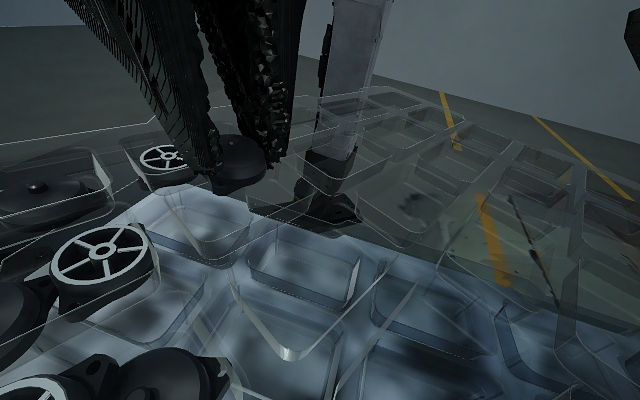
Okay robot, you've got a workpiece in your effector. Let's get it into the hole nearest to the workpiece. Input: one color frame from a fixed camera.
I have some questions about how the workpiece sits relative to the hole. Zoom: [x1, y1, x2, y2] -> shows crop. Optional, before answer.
[90, 20, 410, 340]
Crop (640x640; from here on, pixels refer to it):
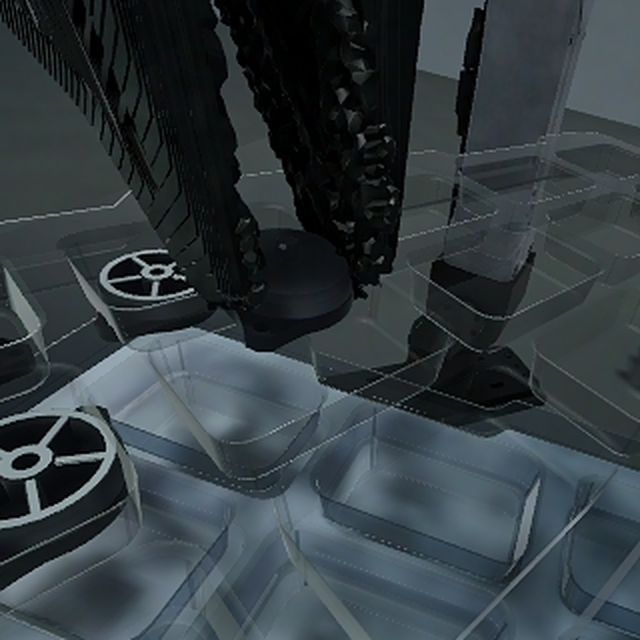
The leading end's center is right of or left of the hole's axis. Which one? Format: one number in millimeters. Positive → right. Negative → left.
-4
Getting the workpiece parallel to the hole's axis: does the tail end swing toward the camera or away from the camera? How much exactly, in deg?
away, 4.2°
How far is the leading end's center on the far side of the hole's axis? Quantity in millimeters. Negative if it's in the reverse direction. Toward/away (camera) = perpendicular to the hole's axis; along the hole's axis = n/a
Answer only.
2
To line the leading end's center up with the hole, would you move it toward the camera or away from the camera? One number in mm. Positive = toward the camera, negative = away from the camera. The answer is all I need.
2
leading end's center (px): [288, 292]
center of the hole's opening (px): [313, 336]
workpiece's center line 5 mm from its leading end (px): [288, 264]
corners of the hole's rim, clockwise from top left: [131, 337], [368, 266], [465, 336], [223, 453]
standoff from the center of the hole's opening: 7 mm
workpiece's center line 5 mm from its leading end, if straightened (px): [286, 263]
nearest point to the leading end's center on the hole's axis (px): [313, 301]
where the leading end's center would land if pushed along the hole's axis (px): [289, 328]
